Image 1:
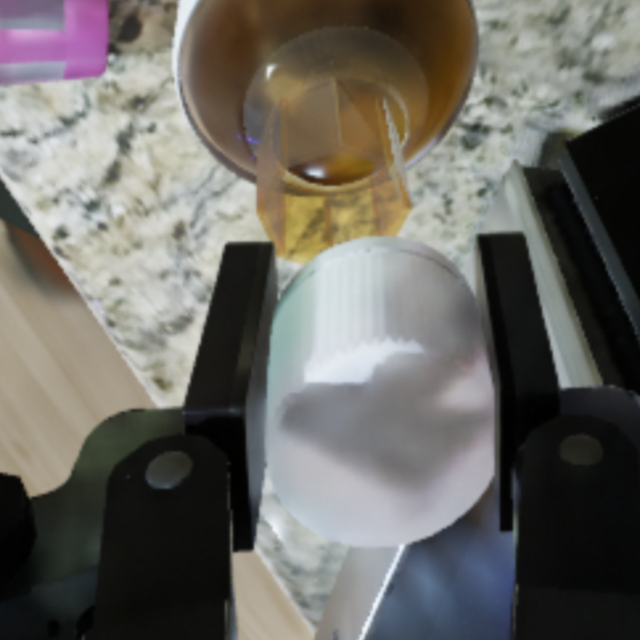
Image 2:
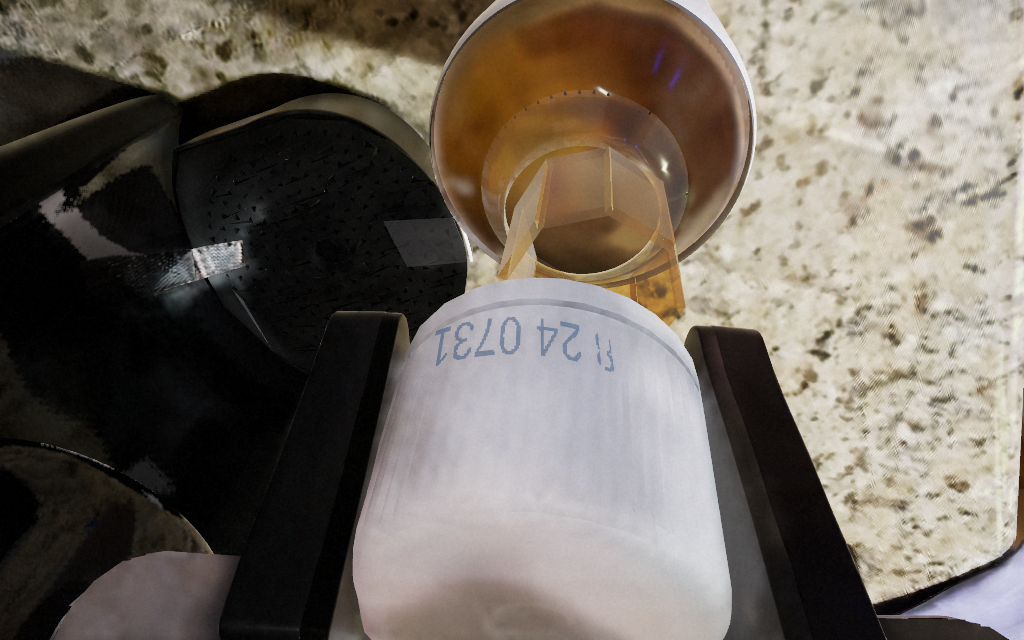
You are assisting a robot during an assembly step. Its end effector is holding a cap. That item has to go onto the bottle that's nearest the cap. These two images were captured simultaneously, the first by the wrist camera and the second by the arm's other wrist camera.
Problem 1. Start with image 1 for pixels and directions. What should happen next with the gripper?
Tilt the cap's tail end 7° further from the camera, pivoting on its leading end. Shift the cap 0.42 cm to the left and 0.28 cm nearer to the camera. Then slide it straight on.
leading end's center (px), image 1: [376, 330]
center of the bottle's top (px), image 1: [335, 210]
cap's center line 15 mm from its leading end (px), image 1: [383, 399]
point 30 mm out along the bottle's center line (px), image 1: [347, 337]
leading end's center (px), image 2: [547, 396]
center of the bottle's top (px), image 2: [591, 292]
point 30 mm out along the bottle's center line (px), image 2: [586, 443]
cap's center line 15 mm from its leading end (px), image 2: [537, 521]
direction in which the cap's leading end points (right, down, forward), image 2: [0.10, -0.63, 0.77]
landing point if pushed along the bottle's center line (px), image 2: [561, 273]
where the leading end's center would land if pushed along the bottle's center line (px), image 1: [361, 220]
